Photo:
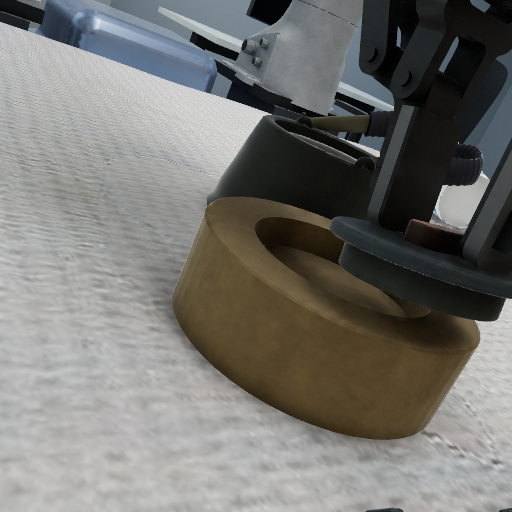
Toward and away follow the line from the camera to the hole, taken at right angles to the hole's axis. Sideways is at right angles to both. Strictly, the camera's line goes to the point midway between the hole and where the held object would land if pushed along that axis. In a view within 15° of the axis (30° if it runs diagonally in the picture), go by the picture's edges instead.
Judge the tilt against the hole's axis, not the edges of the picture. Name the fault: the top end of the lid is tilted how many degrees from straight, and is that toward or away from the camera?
7.0 degrees away from the camera
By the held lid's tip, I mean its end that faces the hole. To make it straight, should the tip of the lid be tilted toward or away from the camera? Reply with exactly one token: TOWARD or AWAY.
AWAY
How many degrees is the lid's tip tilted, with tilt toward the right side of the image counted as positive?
7.9°
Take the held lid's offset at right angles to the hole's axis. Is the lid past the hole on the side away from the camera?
No
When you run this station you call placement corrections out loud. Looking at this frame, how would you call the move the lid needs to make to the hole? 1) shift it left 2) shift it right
1
